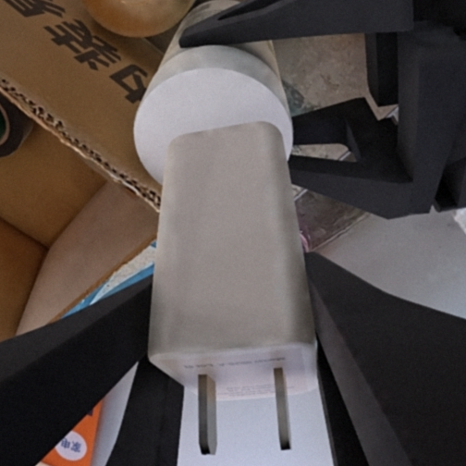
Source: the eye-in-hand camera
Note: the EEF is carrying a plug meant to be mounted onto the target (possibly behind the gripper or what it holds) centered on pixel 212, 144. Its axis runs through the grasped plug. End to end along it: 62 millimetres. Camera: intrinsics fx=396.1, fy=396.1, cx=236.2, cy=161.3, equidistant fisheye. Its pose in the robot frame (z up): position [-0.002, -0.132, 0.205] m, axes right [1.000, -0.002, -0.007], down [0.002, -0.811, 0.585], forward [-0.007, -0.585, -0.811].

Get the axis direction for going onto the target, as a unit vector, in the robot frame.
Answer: [0.00, 0.00, -1.00]

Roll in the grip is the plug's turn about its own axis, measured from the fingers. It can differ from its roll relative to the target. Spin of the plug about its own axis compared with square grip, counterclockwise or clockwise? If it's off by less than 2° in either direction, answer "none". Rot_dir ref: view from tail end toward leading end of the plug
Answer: none

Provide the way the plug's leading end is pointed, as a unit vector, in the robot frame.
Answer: [-0.05, 0.16, -0.99]

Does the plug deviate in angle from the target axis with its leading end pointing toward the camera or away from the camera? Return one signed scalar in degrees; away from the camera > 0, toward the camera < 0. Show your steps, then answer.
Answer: If it were straight, the plug would be seen about 39° from end-on
It's seen about 48° from end-on
Its tail end leans 48 - 39 = 9° away from the camera, so its leading end points toward the camera
Answer: -9

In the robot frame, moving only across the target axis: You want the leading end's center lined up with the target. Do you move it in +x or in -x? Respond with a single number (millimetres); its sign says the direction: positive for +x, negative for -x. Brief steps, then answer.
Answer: Move right ≈ -7.3 mm, along [1.00, -0.07, 0.00]
Move away from the camera ≈ 6.6 mm, along [-0.07, -1.00, 0.00]
x: -7.3 × 1.0 + 6.6 × -0.07 = -7.8 mm
Answer: -7.8

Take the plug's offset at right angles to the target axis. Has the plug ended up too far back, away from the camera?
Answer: No

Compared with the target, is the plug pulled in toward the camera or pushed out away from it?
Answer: Pulled in

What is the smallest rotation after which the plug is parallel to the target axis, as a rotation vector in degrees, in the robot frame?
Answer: [-9, -3, 0]

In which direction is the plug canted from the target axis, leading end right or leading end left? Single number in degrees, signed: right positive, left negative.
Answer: -3

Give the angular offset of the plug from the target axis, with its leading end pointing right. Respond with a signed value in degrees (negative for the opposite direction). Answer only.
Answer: -3
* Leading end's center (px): (236, 184)
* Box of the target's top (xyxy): [133, 71, 291, 204]
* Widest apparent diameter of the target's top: 158 px
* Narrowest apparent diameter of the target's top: 132 px
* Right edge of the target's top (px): (292, 149)
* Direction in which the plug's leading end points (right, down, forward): [-0.04, -0.71, 0.71]

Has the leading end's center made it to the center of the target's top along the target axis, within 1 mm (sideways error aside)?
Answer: No
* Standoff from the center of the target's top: 27.2 mm
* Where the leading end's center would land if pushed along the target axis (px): (237, 128)
